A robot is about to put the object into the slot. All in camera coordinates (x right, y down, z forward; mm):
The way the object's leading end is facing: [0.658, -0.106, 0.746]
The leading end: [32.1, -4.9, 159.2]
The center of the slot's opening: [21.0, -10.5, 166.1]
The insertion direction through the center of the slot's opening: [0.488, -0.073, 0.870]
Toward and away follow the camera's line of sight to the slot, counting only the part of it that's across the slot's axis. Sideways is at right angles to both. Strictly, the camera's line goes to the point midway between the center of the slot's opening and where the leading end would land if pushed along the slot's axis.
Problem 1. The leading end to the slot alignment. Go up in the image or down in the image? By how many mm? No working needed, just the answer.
up, 6 mm
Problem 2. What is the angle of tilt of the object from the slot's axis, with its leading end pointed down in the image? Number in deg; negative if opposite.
-1
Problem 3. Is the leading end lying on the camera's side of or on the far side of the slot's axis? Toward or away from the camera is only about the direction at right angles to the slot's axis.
camera's side
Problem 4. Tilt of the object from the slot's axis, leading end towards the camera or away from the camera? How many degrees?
towards, 12 degrees
